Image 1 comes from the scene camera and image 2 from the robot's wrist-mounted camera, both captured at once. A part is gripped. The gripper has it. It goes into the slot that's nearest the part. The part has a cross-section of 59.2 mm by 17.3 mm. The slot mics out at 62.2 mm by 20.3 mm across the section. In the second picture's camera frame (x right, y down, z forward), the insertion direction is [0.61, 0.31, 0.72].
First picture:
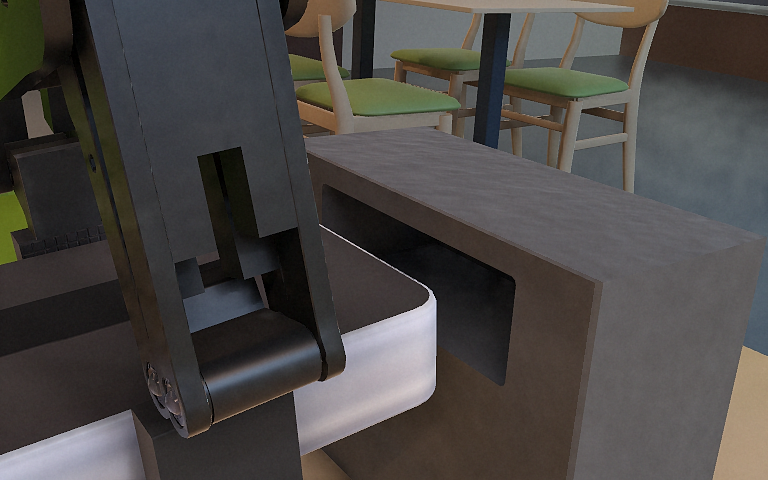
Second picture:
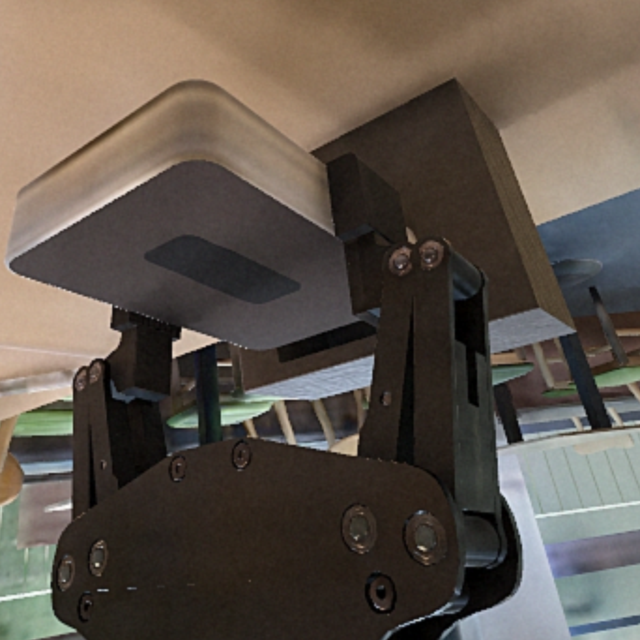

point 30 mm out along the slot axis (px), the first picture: (261, 302)

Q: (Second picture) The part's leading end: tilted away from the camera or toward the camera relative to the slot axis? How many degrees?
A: toward, 3°

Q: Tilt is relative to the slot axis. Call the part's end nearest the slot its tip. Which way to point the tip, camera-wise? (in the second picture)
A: Away from the camera.
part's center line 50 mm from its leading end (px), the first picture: (81, 368)
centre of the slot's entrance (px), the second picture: (355, 305)
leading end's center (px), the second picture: (336, 299)

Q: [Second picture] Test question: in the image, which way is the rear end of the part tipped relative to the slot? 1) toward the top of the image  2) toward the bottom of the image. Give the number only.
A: 1

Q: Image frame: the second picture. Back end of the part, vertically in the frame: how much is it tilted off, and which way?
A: 4°, up
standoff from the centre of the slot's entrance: 11.0 mm
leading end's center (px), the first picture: (353, 282)
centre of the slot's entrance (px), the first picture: (401, 271)
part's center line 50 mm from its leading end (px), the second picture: (221, 242)
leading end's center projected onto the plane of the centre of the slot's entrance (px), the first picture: (401, 272)
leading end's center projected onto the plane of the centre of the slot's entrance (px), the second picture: (355, 305)

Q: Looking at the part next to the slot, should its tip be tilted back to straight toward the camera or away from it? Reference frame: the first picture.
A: Its tip should be tilted back away from the camera.

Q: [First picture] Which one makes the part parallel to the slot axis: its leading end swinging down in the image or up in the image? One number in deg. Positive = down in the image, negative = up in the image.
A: +4

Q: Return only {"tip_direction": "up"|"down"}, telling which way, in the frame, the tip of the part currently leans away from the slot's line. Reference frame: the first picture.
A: {"tip_direction": "up"}
